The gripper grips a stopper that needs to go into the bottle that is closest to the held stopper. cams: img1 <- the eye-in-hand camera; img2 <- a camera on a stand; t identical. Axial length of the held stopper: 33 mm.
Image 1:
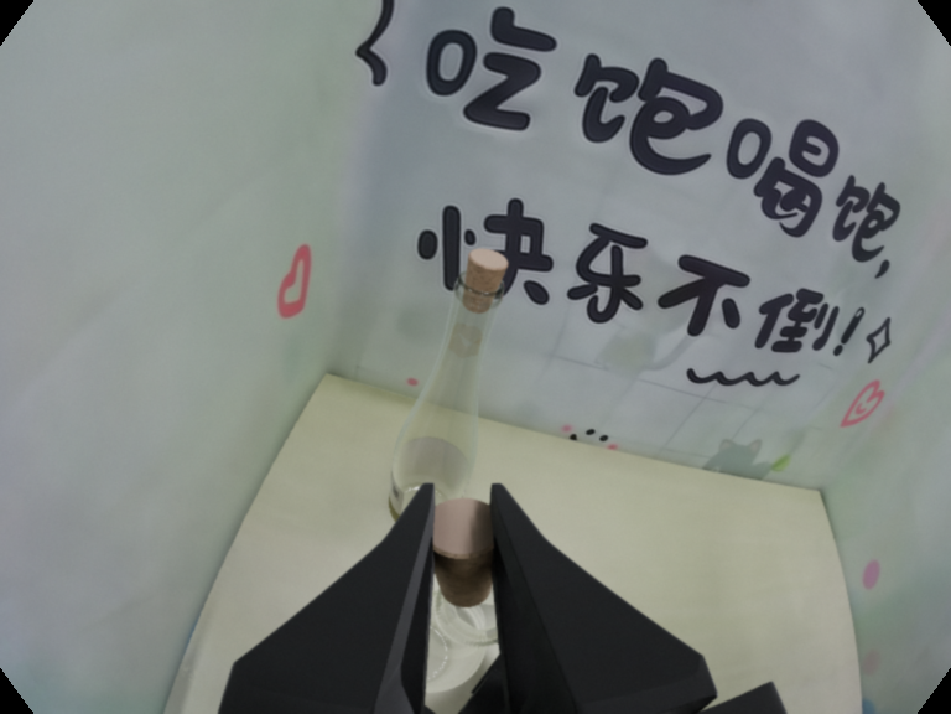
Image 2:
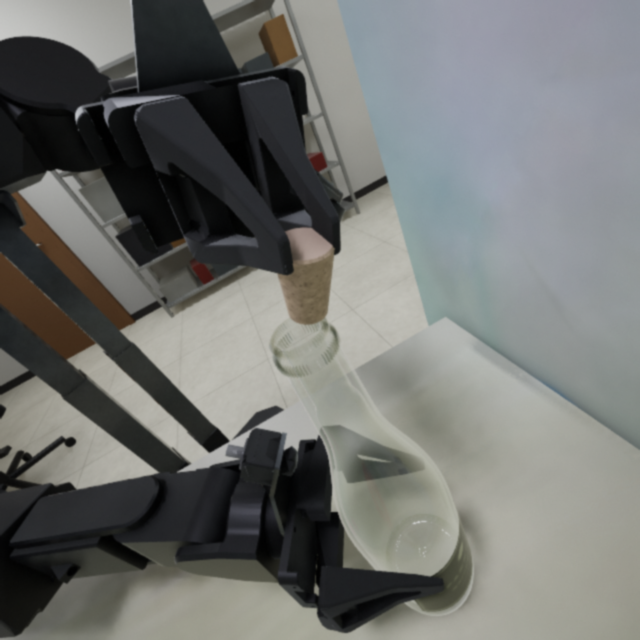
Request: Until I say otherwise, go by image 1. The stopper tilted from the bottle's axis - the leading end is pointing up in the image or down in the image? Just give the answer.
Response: Down
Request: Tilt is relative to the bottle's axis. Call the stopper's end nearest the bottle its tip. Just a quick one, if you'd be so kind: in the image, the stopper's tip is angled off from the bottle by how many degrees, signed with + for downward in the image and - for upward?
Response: +19°
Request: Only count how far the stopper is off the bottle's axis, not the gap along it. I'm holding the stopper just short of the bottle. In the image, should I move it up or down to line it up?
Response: down
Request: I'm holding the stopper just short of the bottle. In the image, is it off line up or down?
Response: up
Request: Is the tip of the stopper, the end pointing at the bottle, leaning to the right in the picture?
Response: Yes
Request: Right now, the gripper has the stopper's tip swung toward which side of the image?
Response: Right
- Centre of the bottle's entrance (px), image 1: (484, 601)
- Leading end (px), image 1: (466, 587)
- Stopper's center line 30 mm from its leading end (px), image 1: (462, 532)
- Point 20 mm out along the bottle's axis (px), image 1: (500, 589)
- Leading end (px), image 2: (308, 311)
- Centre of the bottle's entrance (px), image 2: (296, 330)
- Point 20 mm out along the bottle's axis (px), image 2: (275, 294)
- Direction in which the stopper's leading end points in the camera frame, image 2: [0.03, 0.70, 0.71]
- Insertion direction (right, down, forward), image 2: [0.38, 0.75, 0.54]
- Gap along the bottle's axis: 6 mm
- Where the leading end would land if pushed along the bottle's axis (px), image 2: (314, 323)
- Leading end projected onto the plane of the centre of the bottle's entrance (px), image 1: (462, 591)
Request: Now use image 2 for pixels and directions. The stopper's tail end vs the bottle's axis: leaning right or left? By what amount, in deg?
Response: Right, 16°
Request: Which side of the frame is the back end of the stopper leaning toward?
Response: Right
